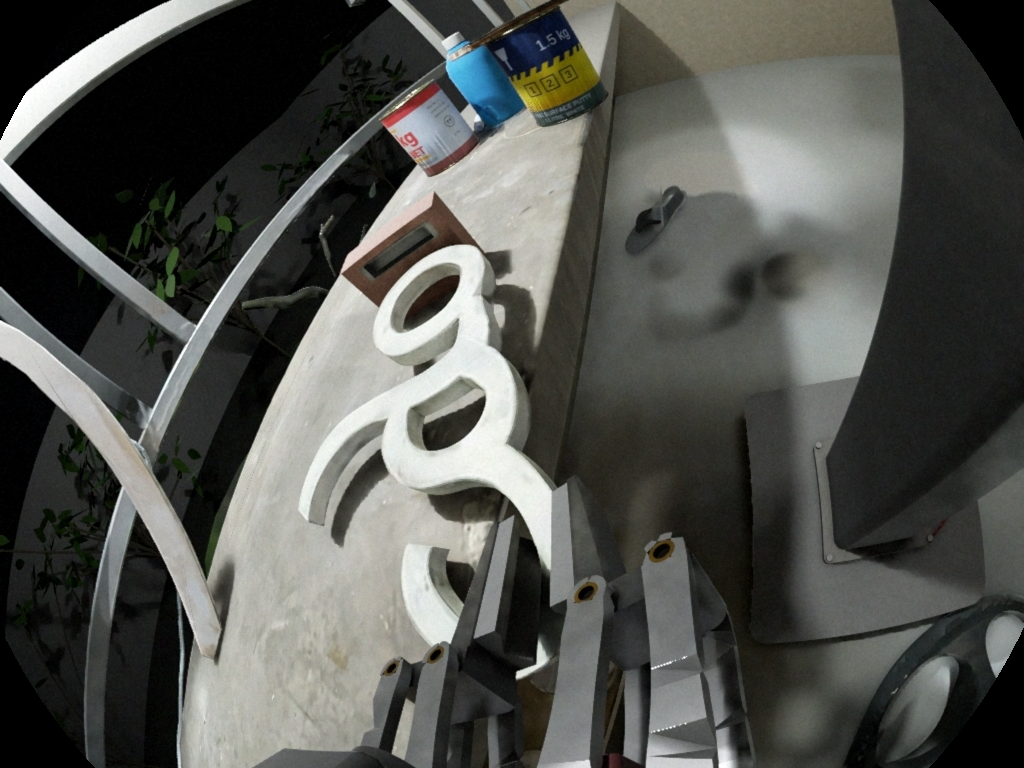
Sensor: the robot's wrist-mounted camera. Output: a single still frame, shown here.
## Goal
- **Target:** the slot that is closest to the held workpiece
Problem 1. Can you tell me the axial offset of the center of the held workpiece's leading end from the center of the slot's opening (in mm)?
9
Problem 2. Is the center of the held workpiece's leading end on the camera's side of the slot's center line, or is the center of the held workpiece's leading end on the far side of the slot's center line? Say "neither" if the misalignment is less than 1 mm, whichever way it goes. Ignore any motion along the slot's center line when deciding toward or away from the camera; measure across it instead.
Far side
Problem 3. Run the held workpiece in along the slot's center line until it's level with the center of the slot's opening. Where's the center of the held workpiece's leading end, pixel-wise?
(420, 263)
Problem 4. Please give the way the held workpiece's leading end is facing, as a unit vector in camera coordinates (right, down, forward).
[-0.28, -0.74, 0.61]
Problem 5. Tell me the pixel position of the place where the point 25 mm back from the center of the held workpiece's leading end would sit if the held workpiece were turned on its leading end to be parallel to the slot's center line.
(417, 289)
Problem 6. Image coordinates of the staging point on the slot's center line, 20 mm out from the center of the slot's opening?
(394, 266)
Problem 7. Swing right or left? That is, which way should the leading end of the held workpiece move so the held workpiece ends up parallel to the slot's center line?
Right
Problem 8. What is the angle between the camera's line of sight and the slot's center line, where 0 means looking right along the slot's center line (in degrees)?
32
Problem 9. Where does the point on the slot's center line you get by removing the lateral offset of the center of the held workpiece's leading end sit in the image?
(395, 258)
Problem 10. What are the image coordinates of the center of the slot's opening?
(397, 252)
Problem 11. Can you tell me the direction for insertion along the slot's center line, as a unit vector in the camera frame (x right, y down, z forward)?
[-0.11, -0.77, 0.63]
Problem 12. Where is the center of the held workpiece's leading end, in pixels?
(419, 270)
